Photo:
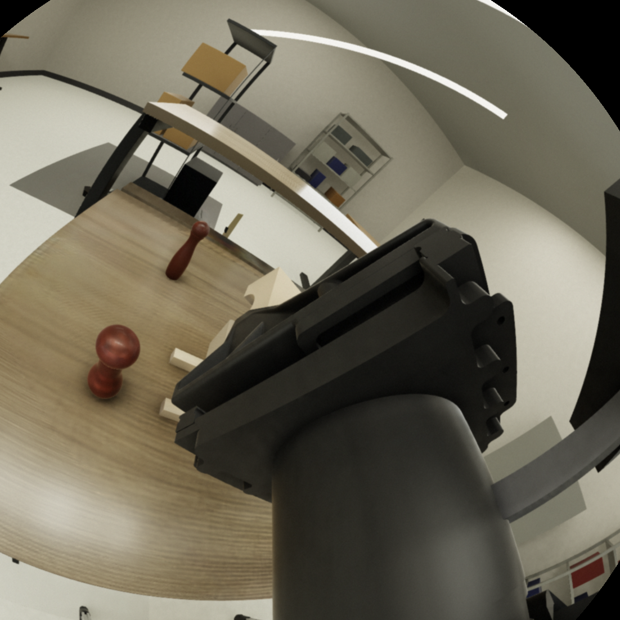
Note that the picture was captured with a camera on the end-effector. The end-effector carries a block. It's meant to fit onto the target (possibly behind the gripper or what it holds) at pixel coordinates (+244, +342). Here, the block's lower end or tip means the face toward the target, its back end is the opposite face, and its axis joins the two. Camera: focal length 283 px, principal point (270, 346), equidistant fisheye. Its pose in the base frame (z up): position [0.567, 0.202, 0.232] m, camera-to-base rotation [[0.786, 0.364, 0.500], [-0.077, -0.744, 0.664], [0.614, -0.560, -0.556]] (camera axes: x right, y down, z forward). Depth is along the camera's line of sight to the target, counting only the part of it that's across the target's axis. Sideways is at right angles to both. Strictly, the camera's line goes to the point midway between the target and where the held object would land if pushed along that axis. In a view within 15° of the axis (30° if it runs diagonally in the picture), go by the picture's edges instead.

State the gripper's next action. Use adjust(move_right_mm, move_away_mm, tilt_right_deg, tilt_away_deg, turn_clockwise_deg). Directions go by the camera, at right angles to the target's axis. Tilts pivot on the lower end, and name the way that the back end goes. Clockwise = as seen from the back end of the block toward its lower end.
adjust(3.7, -3.0, -15, 2, -4)
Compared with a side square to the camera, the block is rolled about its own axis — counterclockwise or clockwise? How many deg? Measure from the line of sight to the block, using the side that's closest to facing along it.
counterclockwise, 29 degrees
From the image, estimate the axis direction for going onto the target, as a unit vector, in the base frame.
[0.00, 0.00, -1.00]
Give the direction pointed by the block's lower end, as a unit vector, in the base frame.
[-0.20, 0.16, -0.97]
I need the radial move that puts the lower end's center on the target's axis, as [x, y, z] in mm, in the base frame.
[1.6, -4.5, 0.0]
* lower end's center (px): (251, 327)
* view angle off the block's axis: 55 degrees
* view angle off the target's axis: 53 degrees
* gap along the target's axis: 10.6 mm
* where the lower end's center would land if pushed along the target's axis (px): (242, 336)
